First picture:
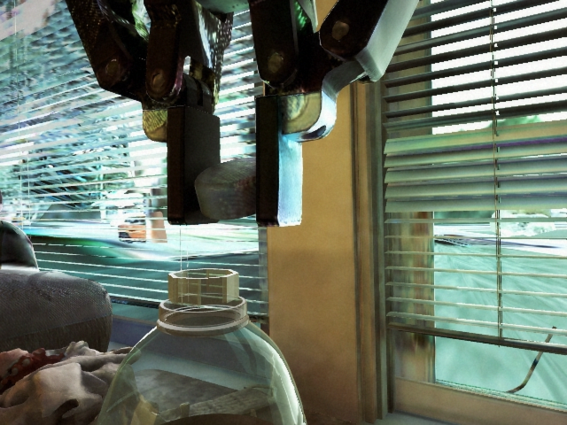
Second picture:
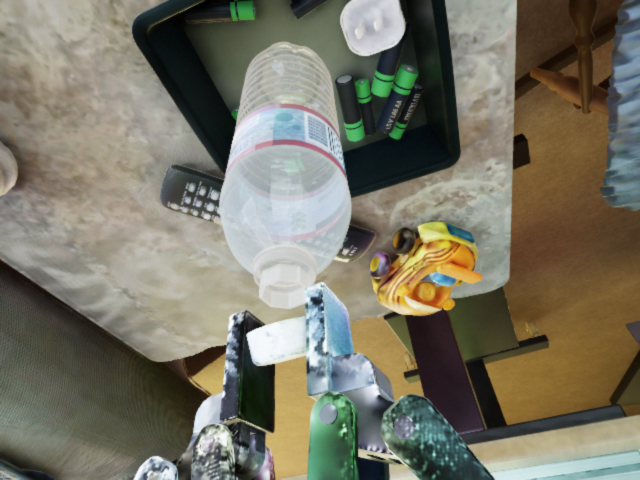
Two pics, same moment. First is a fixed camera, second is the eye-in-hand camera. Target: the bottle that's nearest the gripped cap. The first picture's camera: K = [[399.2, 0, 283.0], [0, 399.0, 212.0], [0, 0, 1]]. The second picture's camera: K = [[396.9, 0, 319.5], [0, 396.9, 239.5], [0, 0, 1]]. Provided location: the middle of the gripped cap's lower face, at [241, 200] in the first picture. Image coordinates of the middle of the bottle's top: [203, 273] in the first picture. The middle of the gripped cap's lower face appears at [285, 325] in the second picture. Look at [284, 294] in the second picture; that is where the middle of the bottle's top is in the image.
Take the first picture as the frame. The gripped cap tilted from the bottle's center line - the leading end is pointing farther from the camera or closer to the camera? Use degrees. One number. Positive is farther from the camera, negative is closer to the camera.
24

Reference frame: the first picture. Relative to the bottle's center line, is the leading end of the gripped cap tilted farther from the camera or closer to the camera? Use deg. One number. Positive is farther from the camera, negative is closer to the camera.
24

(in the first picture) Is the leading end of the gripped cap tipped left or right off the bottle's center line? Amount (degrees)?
14° right

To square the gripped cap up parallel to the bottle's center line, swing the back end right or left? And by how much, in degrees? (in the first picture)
14° right

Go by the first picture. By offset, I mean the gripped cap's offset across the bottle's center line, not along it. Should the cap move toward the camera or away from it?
toward

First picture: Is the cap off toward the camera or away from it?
away

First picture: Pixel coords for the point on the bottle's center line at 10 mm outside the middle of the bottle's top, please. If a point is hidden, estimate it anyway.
[203, 240]

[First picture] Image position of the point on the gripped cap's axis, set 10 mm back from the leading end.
[234, 172]

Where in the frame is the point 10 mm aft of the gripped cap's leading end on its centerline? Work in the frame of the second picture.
[291, 354]

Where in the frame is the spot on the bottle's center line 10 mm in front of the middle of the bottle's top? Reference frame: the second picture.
[284, 315]

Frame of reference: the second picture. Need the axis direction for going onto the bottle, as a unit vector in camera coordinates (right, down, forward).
[-0.05, -0.73, 0.68]

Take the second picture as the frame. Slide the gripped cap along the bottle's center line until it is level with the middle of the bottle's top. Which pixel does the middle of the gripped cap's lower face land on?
[285, 274]

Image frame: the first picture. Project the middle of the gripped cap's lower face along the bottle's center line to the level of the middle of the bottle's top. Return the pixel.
[241, 269]
